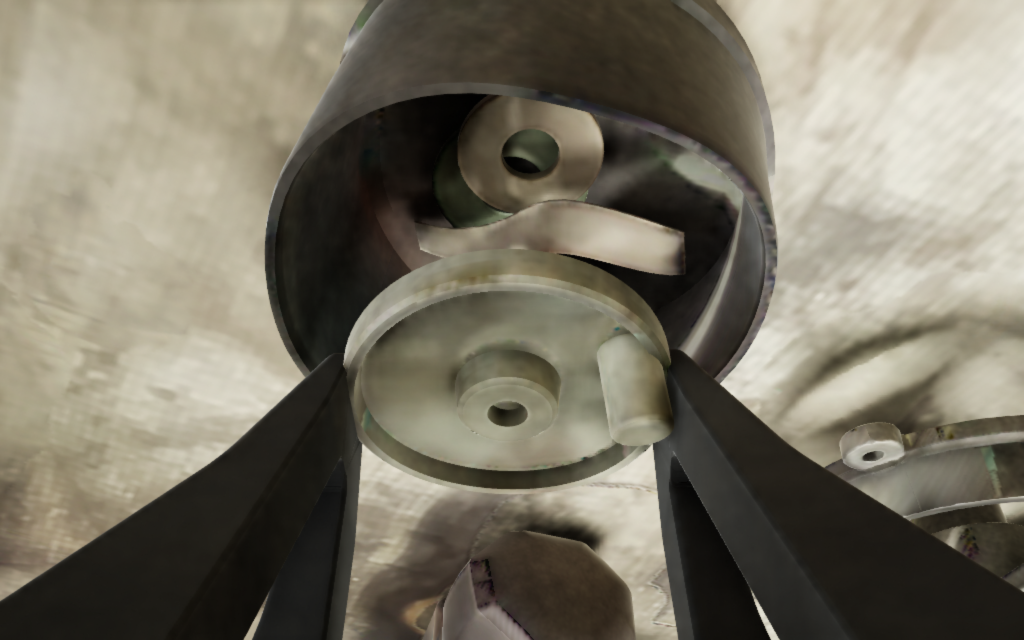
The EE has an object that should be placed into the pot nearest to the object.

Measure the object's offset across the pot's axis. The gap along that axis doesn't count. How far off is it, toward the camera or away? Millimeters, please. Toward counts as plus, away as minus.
-3 mm
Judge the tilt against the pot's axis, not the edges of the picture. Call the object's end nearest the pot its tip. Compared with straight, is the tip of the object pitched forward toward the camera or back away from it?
The tip is pitched forward toward the camera.
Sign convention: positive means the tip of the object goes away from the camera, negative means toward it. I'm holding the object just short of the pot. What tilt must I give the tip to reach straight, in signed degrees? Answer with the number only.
1.7
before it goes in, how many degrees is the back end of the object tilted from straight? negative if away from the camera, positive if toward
-1.7°
